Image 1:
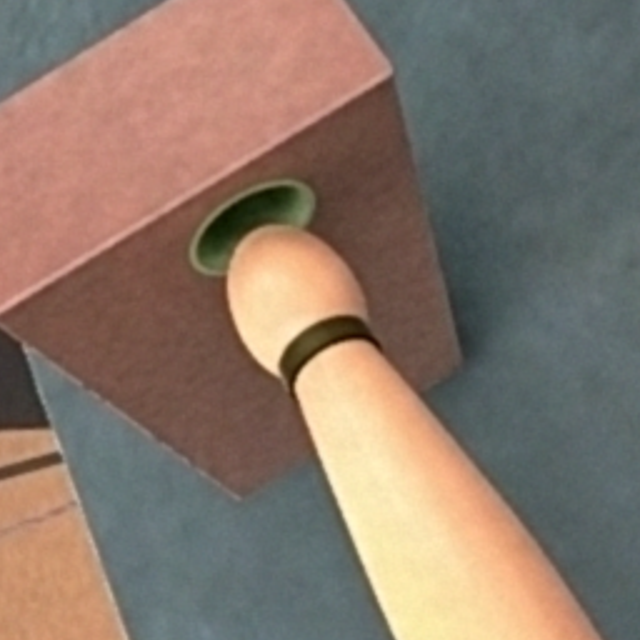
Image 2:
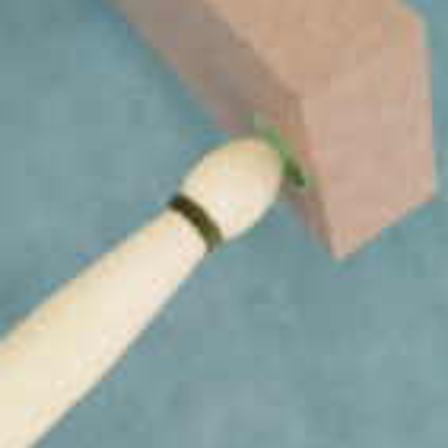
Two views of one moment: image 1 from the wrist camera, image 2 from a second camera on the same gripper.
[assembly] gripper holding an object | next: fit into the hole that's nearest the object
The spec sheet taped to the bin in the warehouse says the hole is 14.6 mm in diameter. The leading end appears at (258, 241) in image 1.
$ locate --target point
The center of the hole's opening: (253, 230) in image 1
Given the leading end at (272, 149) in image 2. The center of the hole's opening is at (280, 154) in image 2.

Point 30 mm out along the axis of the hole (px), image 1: (383, 446)
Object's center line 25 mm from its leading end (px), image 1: (353, 400)
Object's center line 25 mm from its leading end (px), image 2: (170, 245)
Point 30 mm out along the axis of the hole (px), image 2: (137, 249)
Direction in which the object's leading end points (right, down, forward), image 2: [0.70, -0.64, 0.31]
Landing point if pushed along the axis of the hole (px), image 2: (275, 147)
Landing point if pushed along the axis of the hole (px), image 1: (256, 237)

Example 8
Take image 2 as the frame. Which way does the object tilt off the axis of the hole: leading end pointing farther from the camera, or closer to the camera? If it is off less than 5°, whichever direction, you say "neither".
Farther

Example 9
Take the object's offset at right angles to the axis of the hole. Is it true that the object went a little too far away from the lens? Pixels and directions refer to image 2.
Yes

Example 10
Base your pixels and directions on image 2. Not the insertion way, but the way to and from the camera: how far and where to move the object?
0.8 mm closer to the camera

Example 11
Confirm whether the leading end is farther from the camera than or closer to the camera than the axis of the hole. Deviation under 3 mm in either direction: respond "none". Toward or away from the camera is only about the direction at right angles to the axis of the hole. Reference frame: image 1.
none
